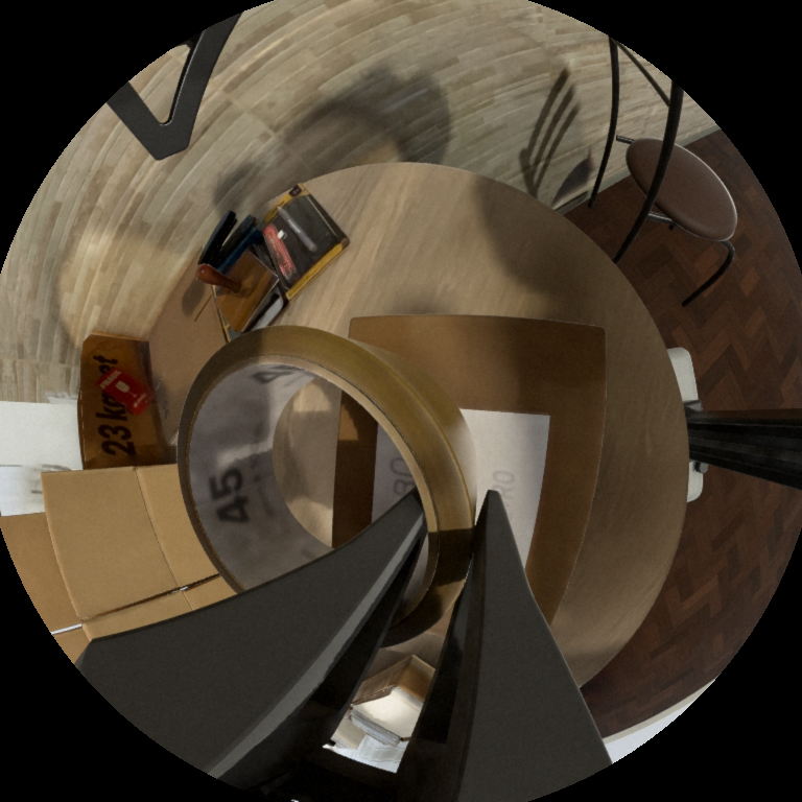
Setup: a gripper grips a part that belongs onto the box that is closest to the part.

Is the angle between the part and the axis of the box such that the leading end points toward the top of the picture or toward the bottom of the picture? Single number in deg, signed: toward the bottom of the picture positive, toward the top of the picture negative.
-6
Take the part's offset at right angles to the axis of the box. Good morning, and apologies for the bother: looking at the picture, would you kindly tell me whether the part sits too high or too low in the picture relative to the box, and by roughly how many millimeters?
Too high, by 13.5 mm
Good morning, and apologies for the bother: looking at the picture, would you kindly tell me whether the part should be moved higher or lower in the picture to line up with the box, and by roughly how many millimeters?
Lower, by 13.5 mm
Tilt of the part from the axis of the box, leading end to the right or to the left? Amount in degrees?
left, 5°
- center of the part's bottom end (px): [350, 471]
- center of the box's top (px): [452, 504]
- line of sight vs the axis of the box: 21°
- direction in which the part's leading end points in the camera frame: [0.27, -0.06, 0.96]
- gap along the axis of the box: 1.55 cm
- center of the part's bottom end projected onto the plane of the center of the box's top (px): [369, 465]
